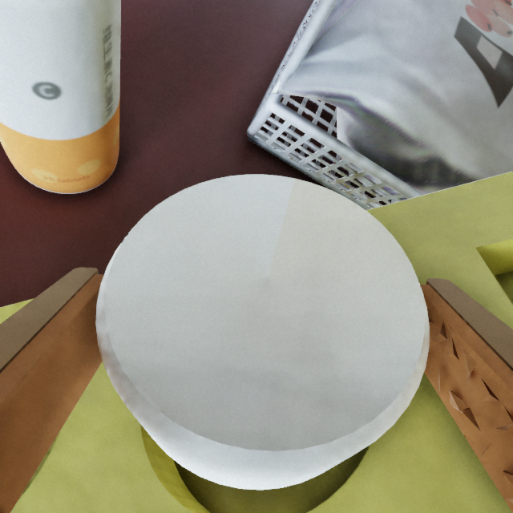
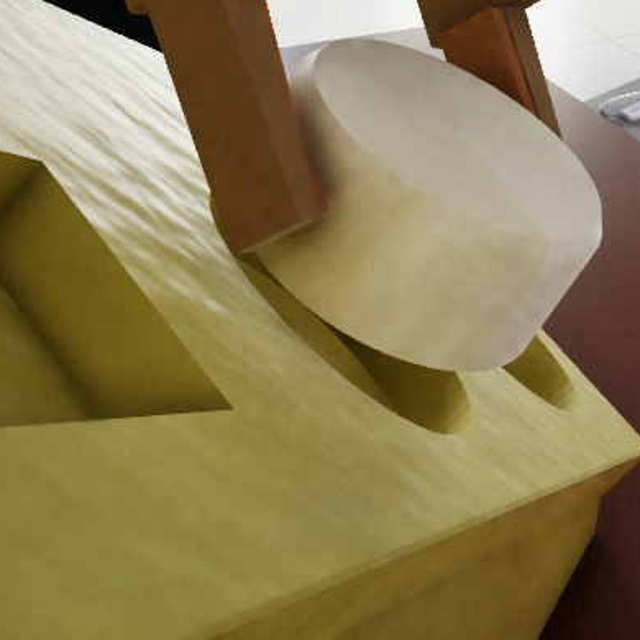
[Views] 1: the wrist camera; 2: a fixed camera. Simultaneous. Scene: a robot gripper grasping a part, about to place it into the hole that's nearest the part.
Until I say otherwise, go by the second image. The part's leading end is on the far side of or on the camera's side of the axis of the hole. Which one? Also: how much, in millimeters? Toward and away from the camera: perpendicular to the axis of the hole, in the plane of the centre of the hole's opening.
5 mm to the camera's side

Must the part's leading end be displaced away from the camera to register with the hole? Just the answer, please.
yes

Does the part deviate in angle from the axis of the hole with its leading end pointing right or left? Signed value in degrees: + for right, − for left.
11

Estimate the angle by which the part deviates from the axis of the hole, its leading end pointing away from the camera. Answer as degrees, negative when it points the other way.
18

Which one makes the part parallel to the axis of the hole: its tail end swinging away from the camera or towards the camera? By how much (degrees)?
18 degrees away

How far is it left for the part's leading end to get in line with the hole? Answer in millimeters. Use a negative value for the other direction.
-1
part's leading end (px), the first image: [257, 340]
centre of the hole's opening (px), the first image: [252, 373]
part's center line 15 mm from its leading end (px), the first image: [263, 303]
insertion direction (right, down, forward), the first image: [0.29, 0.62, 0.73]
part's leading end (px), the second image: [390, 251]
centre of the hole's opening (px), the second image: [345, 303]
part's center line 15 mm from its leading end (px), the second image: [435, 177]
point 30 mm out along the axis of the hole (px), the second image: [474, 170]
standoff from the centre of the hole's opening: 12 mm
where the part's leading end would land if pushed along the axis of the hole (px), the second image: [336, 306]
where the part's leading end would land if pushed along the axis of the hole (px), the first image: [272, 364]
